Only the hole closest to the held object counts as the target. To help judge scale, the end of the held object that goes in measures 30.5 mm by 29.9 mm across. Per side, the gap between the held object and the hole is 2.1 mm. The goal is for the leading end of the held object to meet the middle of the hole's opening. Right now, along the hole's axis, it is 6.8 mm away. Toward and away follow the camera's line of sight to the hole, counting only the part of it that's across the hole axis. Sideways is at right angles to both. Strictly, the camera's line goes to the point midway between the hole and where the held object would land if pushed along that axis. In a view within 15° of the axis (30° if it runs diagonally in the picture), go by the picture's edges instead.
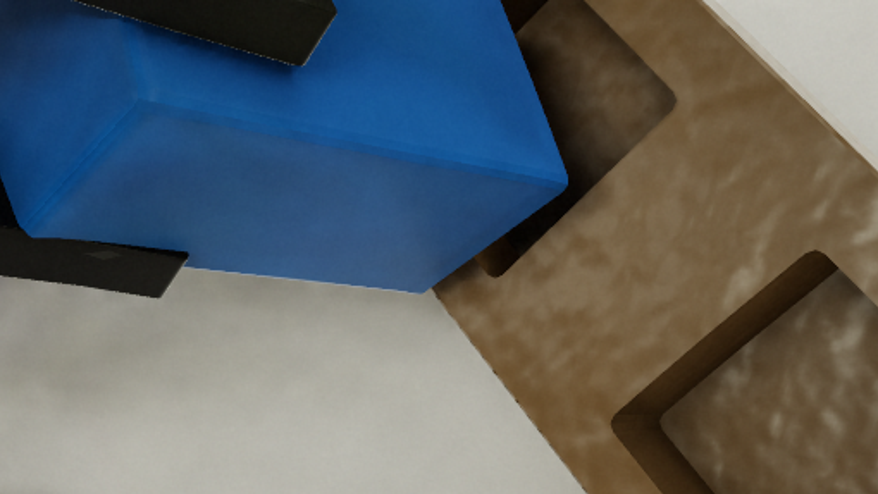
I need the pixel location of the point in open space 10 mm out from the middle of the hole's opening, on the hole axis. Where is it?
(472, 92)
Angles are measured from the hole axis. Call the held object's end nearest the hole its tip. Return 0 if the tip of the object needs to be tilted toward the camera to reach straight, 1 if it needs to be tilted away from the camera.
1
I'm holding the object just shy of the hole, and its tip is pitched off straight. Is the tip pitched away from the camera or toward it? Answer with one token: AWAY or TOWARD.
TOWARD
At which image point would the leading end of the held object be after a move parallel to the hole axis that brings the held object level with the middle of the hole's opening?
(481, 156)
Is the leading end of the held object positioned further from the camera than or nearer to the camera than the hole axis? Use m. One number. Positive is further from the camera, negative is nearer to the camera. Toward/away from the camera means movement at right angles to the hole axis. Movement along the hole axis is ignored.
+0.001
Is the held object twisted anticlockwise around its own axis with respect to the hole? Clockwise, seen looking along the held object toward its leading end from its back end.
No
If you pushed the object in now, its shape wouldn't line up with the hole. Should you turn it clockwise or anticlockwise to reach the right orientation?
Turn it anticlockwise.
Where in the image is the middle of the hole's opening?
(507, 107)
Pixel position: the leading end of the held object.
(457, 148)
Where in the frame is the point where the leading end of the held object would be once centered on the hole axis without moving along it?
(484, 97)
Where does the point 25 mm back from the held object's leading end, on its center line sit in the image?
(310, 117)
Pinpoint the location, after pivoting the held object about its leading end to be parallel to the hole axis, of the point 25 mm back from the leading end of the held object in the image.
(355, 112)
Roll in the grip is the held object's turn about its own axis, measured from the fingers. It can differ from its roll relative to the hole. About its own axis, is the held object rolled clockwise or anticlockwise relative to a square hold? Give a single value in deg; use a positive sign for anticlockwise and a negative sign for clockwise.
-15
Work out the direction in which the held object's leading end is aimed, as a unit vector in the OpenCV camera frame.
[0.78, 0.07, 0.63]
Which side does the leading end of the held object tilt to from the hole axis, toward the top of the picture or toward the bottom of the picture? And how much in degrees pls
6° up
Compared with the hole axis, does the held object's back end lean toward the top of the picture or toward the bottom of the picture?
Down
